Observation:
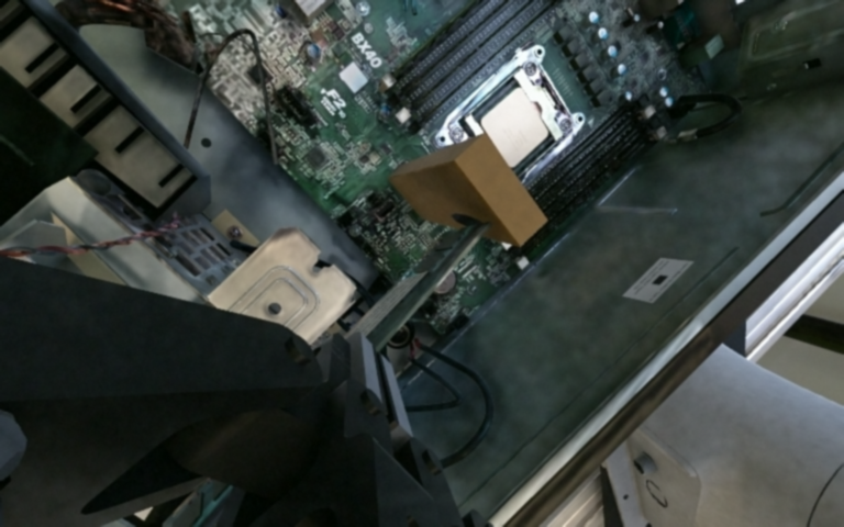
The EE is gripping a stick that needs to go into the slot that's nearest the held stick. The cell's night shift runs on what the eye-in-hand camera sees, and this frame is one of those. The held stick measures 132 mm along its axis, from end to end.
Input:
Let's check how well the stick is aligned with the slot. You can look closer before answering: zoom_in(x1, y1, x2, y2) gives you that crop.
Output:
zoom_in(280, 170, 530, 420)
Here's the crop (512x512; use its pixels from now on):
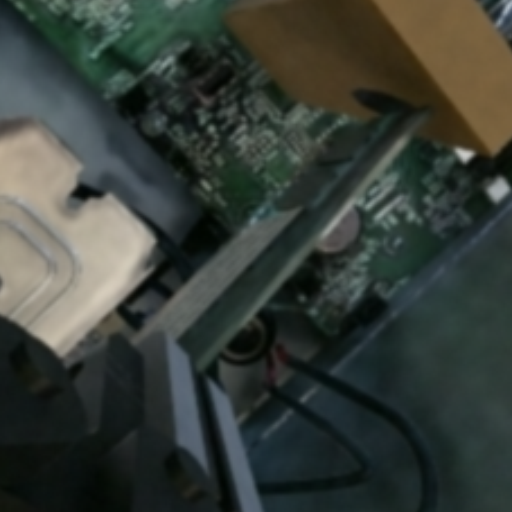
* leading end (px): (381, 118)
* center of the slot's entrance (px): (383, 104)
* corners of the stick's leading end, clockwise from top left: (336, 125), (430, 104), (435, 110), (340, 131)
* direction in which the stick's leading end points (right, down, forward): [0.63, -0.67, 0.39]
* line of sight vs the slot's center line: 77°
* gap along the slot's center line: 7 mm
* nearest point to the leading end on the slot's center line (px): (361, 124)
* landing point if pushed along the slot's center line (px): (406, 95)
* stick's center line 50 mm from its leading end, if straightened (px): (188, 297)

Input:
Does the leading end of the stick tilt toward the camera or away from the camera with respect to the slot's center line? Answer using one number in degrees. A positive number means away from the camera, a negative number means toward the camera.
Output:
20

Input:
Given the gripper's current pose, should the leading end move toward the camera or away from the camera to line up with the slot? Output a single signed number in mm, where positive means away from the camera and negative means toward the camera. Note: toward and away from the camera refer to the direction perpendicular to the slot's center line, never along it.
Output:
20

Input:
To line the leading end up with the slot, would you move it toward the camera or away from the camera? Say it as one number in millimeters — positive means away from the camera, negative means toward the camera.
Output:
20
